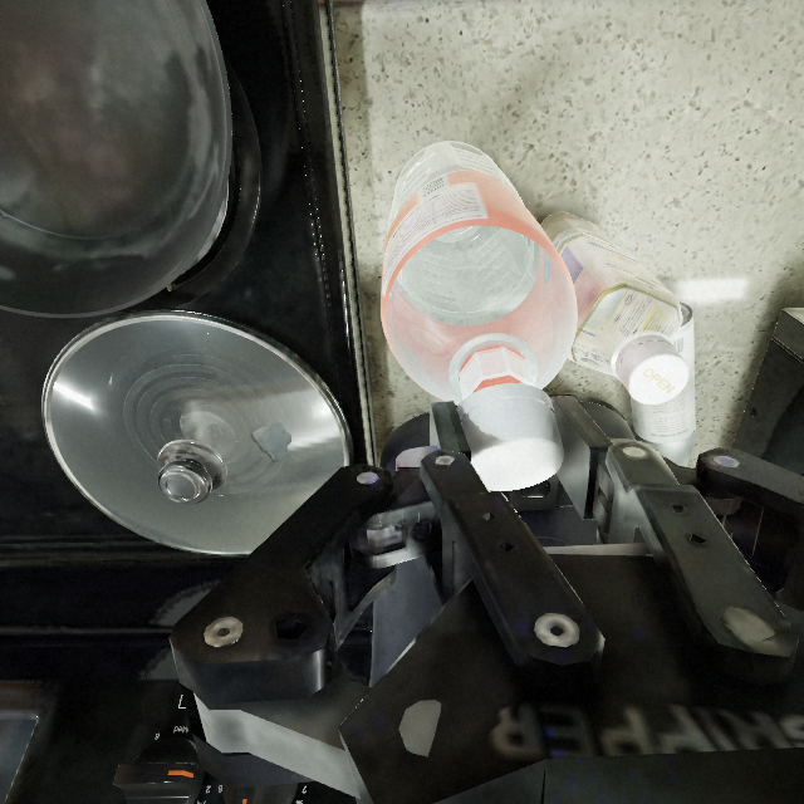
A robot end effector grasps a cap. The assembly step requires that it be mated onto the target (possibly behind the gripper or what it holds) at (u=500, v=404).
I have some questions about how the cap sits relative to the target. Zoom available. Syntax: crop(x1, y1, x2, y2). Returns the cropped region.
crop(370, 290, 580, 500)
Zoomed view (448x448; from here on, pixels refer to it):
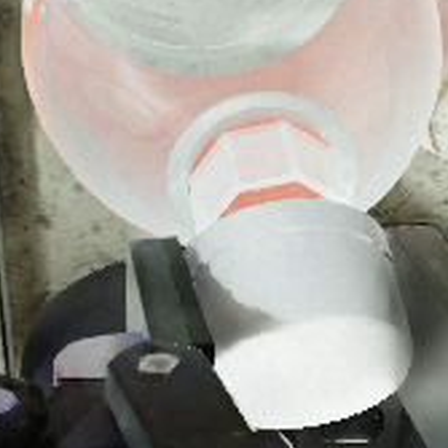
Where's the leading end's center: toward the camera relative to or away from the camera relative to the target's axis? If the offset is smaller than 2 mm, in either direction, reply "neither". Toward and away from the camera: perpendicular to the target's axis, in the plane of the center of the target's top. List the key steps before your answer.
Leading end at [280, 262], target at [277, 243]
Gap along the axis ≈ 9.0 mm
Pushed straight on, it lands at [272, 229]
Its miss has a component of 15.3 px toward the camera
Scale that way ≈ 5.34 px/mm
Offset = 15.3 / 5.34 = 2.9 mm
=> Toward
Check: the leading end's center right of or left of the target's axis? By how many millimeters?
Left, 0.3 mm
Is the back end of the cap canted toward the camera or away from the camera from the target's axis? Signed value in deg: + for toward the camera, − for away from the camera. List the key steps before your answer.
If it were straight, the cap would be seen about 35° from end-on
It's seen about 56° from end-on
Its back end leans 56 - 35 = 21° away from the camera, so its leading end points toward the camera
=> -21
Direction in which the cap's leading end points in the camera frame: [-0.06, -0.80, 0.60]
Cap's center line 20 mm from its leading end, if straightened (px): [299, 346]
